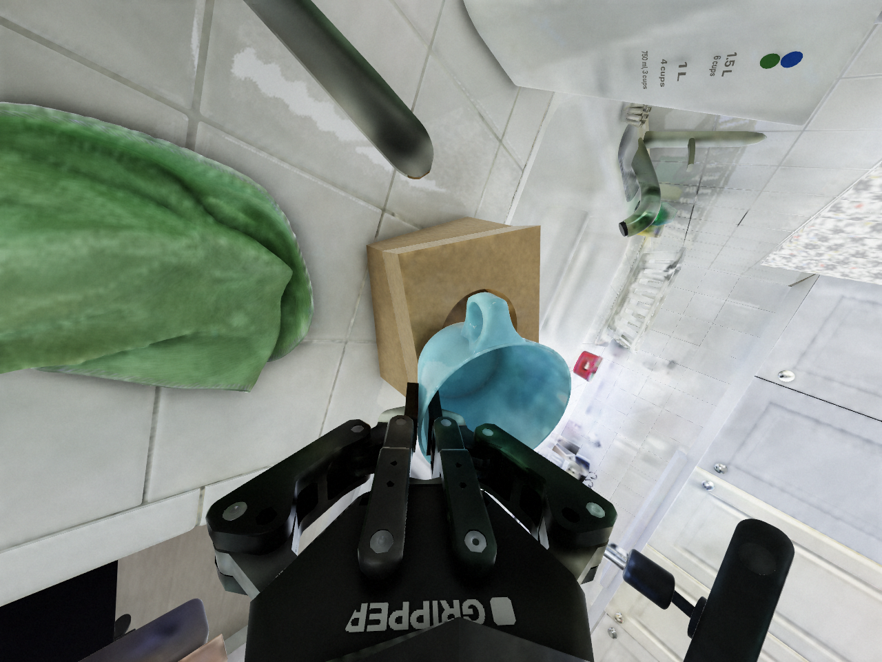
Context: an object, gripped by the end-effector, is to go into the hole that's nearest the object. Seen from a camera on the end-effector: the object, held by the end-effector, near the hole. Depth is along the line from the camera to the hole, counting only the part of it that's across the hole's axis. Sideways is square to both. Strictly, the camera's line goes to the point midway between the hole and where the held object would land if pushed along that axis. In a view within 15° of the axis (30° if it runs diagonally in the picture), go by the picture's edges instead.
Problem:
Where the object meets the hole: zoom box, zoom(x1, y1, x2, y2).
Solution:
zoom(300, 230, 580, 510)
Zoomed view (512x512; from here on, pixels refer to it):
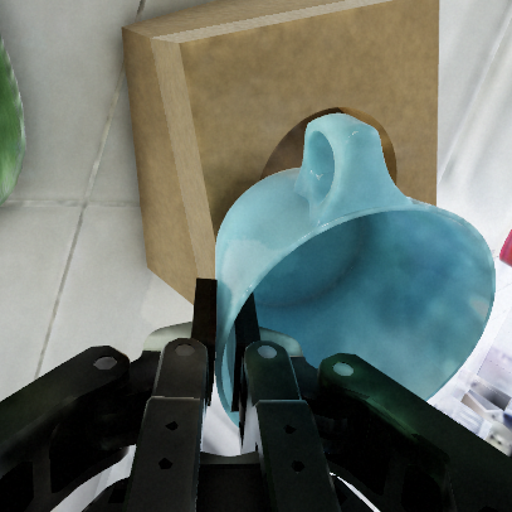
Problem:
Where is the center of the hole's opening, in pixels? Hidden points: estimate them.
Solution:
(331, 195)
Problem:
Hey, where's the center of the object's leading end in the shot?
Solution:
(291, 237)
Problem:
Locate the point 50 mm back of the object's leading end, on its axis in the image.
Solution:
(344, 315)
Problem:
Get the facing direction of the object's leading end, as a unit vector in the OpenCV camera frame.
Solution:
[-0.31, -0.44, 0.84]
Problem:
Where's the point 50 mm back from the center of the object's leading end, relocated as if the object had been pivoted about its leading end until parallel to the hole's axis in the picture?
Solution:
(370, 292)
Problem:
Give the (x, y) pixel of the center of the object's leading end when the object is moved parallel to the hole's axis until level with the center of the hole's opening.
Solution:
(279, 229)
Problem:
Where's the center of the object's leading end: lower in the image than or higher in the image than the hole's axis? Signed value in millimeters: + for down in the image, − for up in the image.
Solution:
+24.8
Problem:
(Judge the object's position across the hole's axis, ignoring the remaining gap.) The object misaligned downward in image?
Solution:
Yes
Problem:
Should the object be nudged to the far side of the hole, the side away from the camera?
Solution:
Yes
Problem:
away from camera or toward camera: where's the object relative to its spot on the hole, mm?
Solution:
toward camera, 16.1 mm
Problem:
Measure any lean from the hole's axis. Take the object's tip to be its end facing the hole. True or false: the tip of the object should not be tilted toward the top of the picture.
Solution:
True
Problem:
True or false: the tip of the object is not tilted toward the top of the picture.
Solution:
False
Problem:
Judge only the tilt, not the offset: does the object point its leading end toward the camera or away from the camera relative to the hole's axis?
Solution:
away
